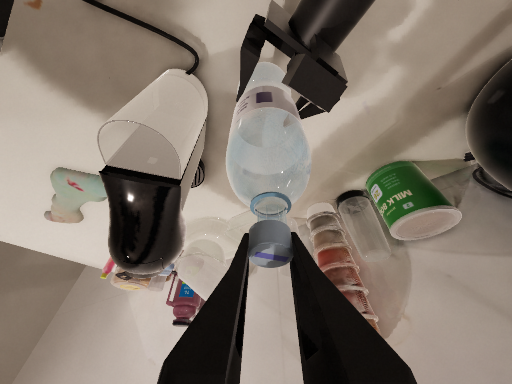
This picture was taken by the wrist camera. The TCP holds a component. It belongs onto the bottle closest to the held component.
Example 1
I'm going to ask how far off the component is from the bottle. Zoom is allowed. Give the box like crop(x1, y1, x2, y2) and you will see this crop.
crop(230, 200, 330, 300)
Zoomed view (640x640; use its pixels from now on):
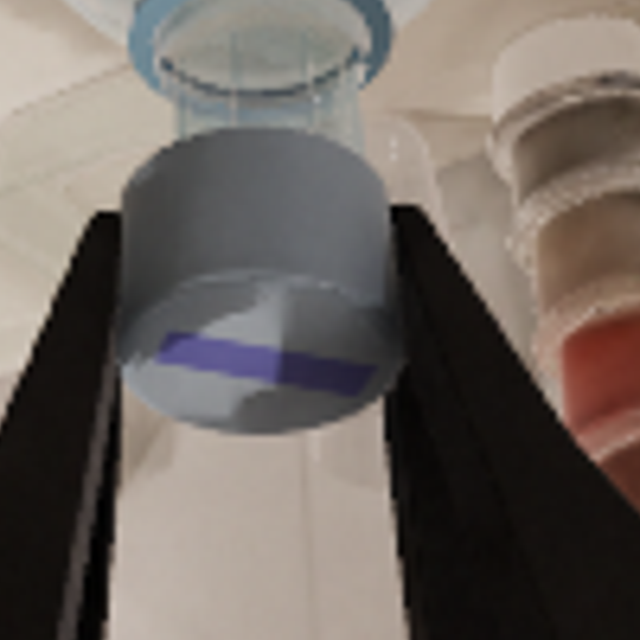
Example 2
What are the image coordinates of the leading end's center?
[253, 216]
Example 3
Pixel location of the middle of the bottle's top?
[268, 176]
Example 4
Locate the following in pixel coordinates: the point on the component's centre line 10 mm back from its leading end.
[256, 299]
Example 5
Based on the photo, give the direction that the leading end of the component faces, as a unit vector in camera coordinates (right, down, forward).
[0.02, -0.64, 0.77]
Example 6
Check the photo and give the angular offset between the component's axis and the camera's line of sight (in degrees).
52.2
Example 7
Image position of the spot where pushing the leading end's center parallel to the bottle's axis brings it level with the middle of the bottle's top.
[249, 149]
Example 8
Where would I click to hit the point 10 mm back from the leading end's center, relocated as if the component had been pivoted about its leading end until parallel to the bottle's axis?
[257, 306]
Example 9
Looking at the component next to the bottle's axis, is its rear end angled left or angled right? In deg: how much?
0.3° left
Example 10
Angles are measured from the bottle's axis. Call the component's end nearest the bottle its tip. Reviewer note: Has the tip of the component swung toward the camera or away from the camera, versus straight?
The tip has swung 7.7° away from the camera.
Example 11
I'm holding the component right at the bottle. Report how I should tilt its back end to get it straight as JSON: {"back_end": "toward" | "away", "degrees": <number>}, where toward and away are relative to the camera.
{"back_end": "away", "degrees": 7.7}
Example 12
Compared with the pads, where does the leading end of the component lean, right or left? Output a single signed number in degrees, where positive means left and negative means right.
-0.4
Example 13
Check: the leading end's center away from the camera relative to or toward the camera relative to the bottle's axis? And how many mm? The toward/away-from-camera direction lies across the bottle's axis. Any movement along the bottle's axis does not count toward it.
5.6 mm toward
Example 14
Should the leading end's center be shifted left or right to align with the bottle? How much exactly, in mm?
1.8 mm right
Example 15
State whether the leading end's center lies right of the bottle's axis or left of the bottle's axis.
left
